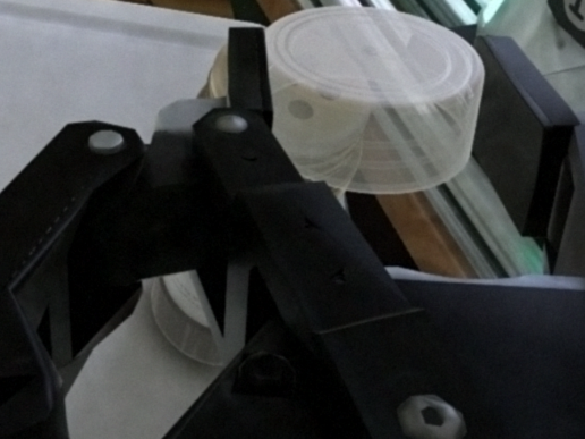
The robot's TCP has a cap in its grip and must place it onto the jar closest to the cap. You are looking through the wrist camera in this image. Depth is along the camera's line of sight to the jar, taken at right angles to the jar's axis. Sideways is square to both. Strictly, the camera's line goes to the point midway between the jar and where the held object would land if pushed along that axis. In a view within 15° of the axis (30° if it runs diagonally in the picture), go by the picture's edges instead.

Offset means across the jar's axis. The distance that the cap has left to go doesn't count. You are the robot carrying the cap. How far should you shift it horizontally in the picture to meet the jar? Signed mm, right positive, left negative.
-17.1 mm
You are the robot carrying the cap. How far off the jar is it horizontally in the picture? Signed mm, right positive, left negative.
+17.1 mm
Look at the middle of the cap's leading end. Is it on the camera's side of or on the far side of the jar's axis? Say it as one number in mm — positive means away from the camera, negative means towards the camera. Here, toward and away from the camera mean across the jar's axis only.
-23.1
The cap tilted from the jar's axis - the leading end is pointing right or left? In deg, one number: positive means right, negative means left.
13
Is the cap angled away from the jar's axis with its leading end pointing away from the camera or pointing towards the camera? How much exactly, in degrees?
13° towards
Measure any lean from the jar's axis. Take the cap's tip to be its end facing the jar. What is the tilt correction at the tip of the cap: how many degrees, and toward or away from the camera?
13° away from the camera
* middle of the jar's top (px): (293, 80)
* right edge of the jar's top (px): (371, 111)
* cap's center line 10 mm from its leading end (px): (364, 85)
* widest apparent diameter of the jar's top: 165 px
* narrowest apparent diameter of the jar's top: 113 px
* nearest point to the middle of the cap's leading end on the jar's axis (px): (309, 31)
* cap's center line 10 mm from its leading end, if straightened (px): (373, 95)
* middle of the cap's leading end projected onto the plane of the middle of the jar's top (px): (337, 177)
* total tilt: 18°
